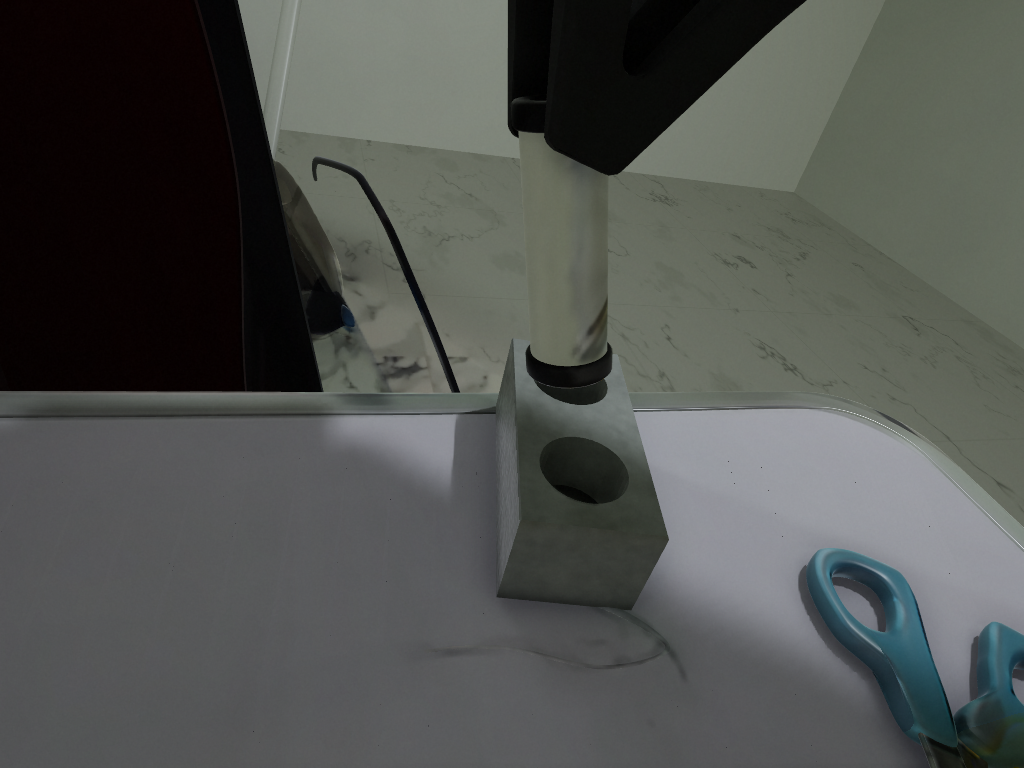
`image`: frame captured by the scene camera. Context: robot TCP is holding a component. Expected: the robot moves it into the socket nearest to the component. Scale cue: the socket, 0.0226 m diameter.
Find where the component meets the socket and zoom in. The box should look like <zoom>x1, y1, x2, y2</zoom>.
<zoom>270, 150, 850, 730</zoom>
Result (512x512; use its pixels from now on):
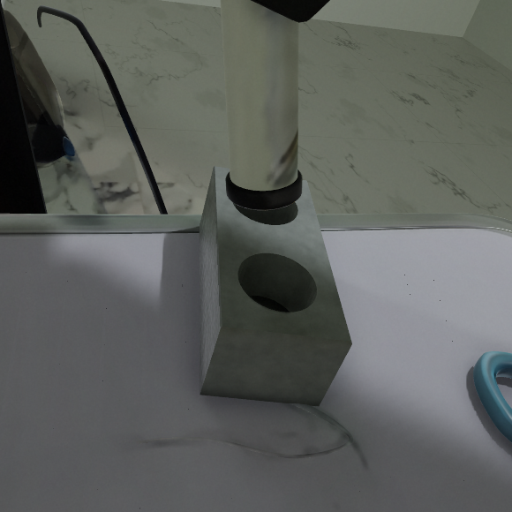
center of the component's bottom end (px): [264, 192]
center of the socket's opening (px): [277, 281]
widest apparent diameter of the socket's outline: 82 px
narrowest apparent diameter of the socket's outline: 54 px
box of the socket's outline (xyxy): [237, 253, 316, 312]
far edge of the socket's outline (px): [284, 256]
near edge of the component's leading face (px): [255, 211]
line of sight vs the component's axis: 62 deg
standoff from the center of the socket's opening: 28 mm
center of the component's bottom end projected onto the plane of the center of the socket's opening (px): [238, 273]
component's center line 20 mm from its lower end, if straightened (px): [286, 121]

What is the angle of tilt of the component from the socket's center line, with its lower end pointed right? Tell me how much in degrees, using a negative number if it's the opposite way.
16

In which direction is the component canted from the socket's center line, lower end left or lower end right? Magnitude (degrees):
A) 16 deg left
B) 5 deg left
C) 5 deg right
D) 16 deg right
D

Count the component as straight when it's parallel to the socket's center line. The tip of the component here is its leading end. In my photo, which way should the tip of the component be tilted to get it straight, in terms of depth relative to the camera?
Away from the camera
